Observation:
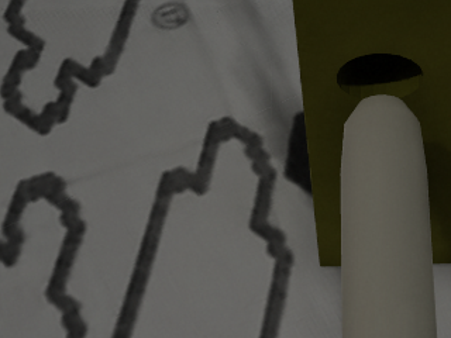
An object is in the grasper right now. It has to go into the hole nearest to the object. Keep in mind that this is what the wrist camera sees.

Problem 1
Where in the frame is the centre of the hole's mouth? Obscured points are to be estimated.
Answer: (380, 77)
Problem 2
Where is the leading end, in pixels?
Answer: (381, 106)
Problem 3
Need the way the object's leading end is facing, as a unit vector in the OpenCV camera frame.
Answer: [-0.03, -0.82, 0.57]
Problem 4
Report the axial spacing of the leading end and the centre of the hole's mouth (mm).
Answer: 9
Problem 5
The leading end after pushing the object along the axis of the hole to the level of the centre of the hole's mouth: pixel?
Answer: (379, 63)
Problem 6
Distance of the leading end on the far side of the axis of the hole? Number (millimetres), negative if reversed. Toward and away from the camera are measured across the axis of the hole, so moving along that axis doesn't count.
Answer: -3
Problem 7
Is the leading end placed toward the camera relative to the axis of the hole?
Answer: Yes
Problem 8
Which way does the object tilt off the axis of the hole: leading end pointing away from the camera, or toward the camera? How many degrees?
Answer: 1° away
